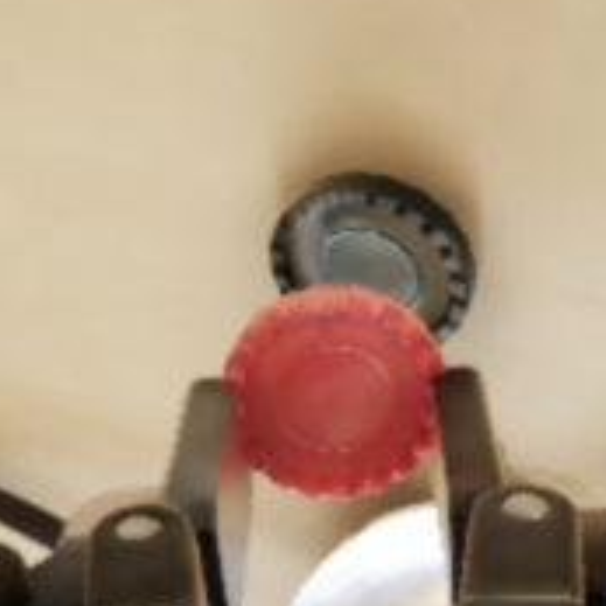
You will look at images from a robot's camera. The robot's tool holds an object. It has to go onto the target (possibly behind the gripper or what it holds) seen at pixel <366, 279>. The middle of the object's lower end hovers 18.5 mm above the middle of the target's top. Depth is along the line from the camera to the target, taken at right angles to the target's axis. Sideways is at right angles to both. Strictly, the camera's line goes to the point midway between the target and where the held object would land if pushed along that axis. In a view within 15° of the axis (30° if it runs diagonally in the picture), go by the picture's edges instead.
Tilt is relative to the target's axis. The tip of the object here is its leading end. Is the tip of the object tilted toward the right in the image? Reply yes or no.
no
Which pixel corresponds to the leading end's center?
(334,386)
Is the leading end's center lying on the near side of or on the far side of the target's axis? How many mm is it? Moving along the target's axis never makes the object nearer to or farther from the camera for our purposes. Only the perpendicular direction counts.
Far side, 4 mm
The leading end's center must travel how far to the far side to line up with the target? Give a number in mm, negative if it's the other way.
-4
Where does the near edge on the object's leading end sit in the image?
(375,288)
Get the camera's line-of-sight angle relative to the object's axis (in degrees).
27°
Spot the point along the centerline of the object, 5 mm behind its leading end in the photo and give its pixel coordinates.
(335,402)
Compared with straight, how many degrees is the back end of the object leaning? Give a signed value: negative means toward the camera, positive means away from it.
-24°
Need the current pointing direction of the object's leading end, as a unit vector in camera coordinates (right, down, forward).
[-0.06, -0.50, 0.87]
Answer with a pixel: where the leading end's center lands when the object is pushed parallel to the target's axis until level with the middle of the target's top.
(375,308)
